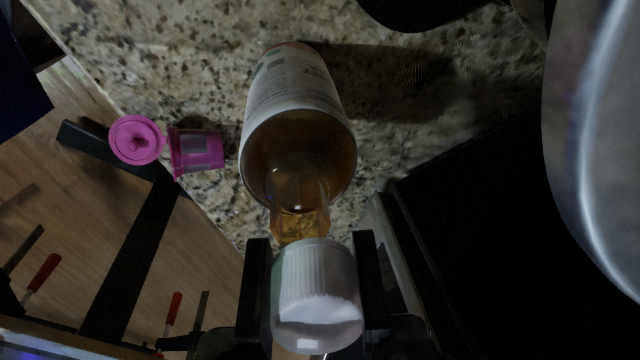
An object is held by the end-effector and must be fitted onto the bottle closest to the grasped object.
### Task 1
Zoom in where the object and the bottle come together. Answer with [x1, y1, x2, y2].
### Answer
[200, 140, 400, 340]
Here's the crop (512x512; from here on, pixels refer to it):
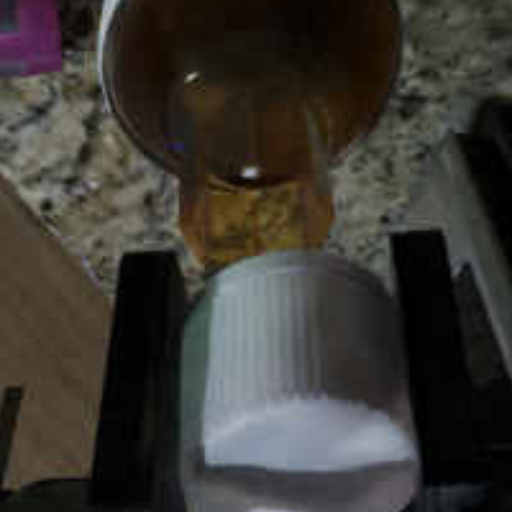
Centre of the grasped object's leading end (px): (289, 328)
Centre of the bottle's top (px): (257, 223)
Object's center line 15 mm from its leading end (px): (299, 417)
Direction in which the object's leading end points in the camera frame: [-0.10, -0.57, 0.82]
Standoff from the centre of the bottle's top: 24.6 mm
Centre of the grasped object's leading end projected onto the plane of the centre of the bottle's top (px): (277, 218)
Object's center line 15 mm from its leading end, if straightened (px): (299, 414)

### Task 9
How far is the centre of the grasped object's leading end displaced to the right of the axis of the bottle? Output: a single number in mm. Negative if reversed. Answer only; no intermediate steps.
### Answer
3.3

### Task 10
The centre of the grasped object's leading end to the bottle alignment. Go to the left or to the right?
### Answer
Left

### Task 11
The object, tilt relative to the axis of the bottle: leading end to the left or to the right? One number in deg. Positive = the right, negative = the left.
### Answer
0

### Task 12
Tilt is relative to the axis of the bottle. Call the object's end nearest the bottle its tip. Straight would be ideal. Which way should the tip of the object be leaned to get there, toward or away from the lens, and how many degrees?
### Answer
Away from the lens, 2°

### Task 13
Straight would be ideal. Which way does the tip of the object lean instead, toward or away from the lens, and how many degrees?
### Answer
Toward the lens, 2°
